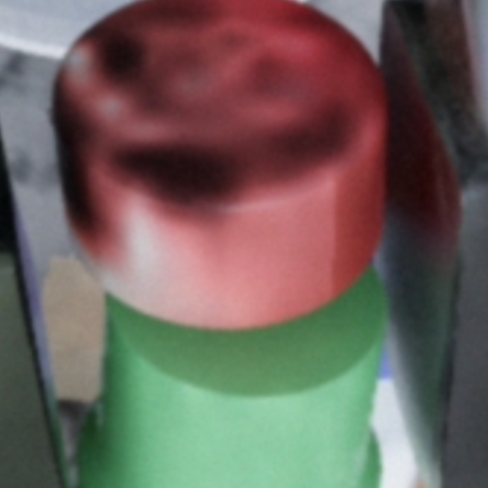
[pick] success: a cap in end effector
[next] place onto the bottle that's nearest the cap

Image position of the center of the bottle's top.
(247, 293)
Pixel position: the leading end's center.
(225, 212)
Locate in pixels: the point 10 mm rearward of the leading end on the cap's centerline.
(223, 115)
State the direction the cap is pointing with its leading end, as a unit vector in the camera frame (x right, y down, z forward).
[-0.07, 0.64, 0.77]
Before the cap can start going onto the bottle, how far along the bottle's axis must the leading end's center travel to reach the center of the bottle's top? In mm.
1.1 mm
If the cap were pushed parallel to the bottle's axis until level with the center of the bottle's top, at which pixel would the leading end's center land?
(224, 222)
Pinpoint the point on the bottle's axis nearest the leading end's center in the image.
(248, 283)
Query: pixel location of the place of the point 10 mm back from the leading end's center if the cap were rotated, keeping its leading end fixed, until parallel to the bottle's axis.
(232, 111)
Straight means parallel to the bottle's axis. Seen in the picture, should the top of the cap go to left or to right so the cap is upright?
right
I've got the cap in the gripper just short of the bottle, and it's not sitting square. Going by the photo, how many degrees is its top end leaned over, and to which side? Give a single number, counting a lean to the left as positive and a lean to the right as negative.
4°
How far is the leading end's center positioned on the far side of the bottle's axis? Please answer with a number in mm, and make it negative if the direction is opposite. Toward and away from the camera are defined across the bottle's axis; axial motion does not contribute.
+7.6
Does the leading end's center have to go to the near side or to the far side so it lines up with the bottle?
Near side
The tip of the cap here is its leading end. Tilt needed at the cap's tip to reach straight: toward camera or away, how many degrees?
Toward, 3°
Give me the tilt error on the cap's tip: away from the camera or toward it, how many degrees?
Away from the camera, 3°
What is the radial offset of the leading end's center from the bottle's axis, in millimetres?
7.9 mm
